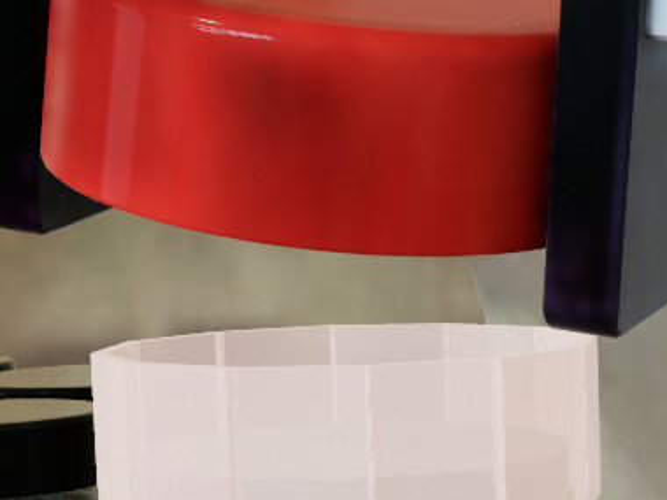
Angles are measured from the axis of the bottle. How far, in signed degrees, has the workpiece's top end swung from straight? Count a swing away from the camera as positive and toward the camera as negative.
-13°

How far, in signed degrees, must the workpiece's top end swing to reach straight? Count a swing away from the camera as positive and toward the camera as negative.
+13°

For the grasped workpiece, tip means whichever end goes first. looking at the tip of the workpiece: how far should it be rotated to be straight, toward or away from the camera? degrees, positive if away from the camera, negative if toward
-13°

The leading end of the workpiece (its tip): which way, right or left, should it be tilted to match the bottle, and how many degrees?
Right, 7°

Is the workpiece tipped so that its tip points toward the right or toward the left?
Its tip points toward the left.

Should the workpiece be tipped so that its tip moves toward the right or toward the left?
Its tip should move toward the right.
